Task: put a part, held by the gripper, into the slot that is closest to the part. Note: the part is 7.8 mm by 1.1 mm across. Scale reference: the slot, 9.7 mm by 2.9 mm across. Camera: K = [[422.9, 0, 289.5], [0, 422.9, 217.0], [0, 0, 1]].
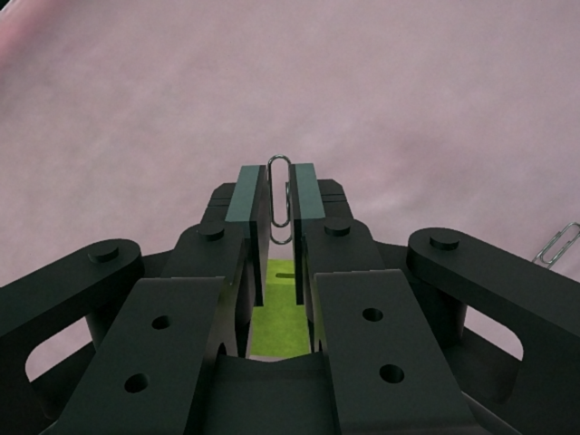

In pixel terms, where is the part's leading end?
[281, 244]
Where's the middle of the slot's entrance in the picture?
[289, 275]
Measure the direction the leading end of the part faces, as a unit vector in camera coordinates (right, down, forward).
[0.03, 0.92, 0.39]
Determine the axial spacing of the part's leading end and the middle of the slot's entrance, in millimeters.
16.0 mm
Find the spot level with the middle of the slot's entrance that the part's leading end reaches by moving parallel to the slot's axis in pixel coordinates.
[283, 287]
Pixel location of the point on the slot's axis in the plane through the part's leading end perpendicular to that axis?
[288, 234]
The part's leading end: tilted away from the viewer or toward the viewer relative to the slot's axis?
toward
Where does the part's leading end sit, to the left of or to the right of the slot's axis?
left
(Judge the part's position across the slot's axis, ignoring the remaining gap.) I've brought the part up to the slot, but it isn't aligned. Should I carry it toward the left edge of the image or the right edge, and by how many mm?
The right edge, 2.1 mm
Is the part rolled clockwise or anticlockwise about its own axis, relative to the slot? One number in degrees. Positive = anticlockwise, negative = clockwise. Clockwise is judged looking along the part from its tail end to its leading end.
+9
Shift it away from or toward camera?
Away
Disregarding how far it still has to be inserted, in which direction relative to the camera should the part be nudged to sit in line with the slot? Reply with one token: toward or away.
away
